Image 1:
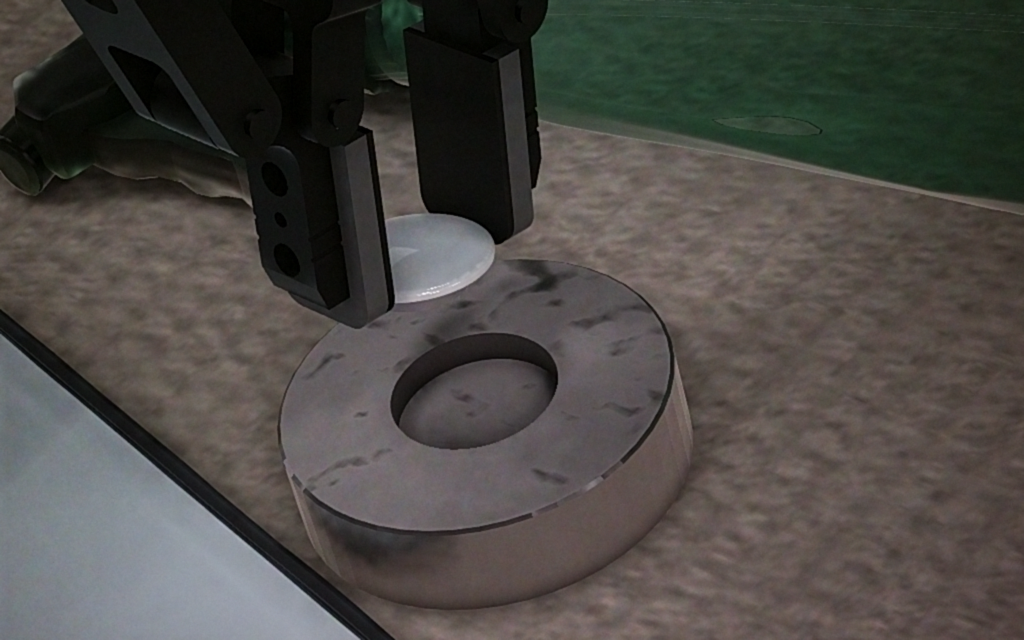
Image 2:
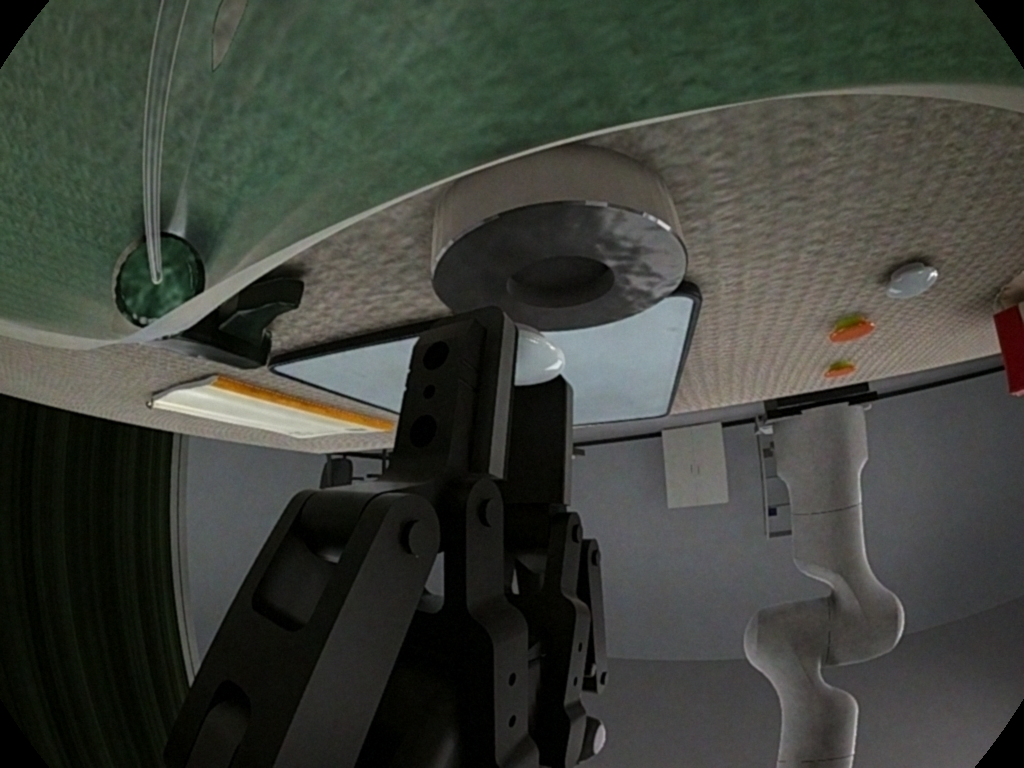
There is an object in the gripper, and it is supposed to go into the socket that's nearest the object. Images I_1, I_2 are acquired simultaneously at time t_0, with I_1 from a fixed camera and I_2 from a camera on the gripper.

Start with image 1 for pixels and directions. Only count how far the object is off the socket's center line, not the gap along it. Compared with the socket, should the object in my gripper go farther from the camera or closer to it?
It should go closer to the camera.

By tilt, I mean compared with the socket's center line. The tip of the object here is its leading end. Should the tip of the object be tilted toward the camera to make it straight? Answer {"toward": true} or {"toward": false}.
{"toward": false}

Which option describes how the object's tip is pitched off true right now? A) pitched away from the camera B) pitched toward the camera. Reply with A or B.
B

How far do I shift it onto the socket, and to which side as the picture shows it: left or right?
4.6 mm to the right

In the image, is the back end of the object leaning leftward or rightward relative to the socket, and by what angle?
Rightward, 7°

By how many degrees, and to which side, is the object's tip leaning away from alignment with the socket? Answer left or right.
7 degrees, left
